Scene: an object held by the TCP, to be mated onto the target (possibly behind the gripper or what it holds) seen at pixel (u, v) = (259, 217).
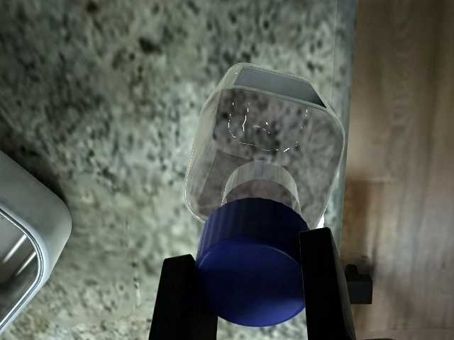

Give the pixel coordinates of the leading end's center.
(256, 244)
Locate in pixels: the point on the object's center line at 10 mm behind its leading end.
(254, 268)
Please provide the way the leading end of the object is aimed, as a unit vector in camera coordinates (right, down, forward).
[0.10, -0.49, 0.86]
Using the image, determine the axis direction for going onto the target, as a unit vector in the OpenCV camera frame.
[0.08, -0.30, 0.95]
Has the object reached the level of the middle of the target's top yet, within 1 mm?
No
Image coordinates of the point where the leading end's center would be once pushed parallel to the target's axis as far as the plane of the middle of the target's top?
(257, 217)
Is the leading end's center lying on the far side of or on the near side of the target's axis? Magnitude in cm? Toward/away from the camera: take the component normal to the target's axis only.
Near side, 0.01 cm
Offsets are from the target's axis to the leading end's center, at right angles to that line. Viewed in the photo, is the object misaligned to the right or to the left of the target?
Left
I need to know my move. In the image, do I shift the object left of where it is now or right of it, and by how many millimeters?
Right of it, 0.8 mm
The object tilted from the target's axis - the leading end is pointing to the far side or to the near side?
Near side
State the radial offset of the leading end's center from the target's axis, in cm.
0.08 cm
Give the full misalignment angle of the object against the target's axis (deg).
12°
